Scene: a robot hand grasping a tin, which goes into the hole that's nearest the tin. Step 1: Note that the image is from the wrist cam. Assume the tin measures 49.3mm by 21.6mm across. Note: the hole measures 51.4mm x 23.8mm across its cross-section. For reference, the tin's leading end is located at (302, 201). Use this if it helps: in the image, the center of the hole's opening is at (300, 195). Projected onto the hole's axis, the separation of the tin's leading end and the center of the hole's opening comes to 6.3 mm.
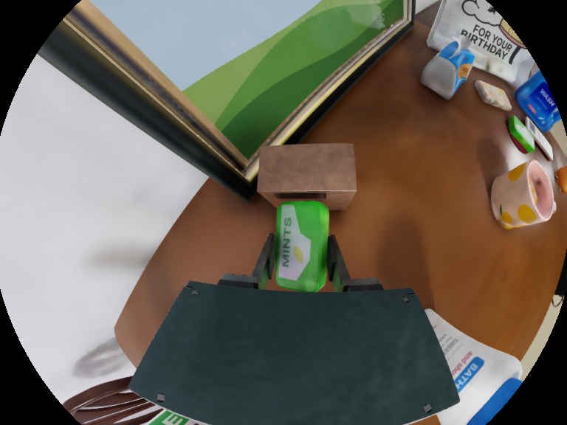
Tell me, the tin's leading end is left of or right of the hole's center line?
right
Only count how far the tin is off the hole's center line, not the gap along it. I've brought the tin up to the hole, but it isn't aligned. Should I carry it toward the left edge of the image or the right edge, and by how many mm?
The left edge, 2.8 mm
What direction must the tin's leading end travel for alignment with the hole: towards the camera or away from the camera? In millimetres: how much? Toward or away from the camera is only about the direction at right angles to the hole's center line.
Unclear from this view: probably between 4.0 mm towards and 14.0 mm away. I'd look again from closer, or from another side.
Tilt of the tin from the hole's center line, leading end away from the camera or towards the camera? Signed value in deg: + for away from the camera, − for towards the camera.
-7
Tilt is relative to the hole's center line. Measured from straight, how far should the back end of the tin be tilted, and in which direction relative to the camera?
7°, toward the camera
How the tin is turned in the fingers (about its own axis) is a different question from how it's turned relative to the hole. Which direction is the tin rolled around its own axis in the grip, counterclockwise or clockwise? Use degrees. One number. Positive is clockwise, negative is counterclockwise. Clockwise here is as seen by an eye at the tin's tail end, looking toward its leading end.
-25
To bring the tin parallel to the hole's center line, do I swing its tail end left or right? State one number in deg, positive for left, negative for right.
0
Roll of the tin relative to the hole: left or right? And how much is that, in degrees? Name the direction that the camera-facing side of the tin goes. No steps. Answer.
left, 19 degrees
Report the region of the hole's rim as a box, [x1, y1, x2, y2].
[272, 192, 326, 198]
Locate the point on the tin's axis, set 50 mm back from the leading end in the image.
(301, 252)
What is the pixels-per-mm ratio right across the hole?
1.0
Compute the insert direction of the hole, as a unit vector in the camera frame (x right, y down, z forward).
[0.04, -0.99, 0.16]
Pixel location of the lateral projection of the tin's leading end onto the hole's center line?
(300, 202)
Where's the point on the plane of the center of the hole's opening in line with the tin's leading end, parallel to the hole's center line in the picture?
(303, 195)
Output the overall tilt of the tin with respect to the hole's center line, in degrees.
7 degrees
